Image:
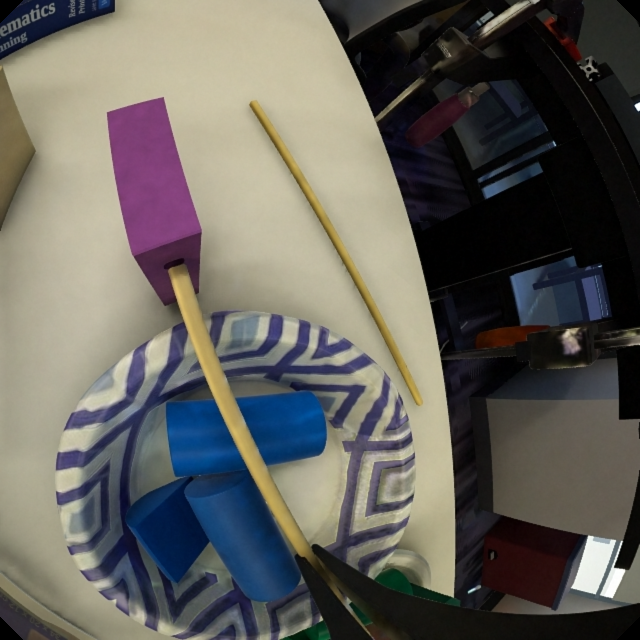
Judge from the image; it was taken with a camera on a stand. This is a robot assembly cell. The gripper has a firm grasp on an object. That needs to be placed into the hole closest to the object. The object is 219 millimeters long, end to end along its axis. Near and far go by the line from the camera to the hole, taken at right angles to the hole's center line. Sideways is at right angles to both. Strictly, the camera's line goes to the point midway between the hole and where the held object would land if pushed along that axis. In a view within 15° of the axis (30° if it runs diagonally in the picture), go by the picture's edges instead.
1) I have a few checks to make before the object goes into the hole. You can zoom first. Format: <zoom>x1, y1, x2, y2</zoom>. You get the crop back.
<zoom>110, 230, 230, 350</zoom>
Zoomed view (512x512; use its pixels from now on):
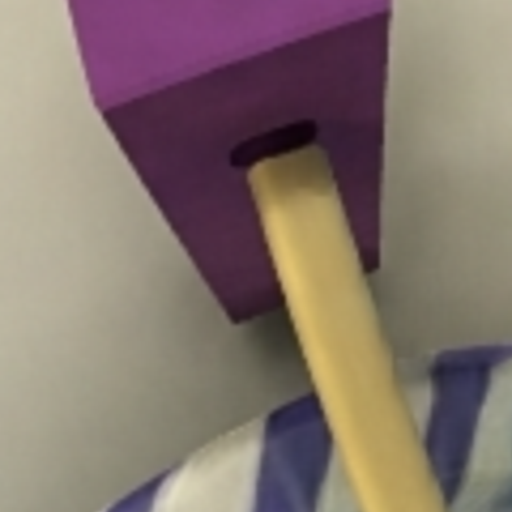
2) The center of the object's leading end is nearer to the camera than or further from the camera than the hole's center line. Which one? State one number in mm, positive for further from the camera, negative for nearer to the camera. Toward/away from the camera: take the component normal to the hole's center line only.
-4
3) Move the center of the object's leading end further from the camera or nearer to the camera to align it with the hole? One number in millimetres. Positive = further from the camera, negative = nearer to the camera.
4
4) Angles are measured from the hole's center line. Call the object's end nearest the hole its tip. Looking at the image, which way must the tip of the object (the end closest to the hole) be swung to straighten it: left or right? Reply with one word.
left
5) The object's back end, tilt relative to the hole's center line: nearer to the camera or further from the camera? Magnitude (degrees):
Further, 3.5°
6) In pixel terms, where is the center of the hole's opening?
(273, 144)
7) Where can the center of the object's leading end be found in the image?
(285, 160)
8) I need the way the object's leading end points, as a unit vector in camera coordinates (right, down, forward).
[-0.33, -0.94, -0.09]
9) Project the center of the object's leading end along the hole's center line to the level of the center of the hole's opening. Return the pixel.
(273, 125)
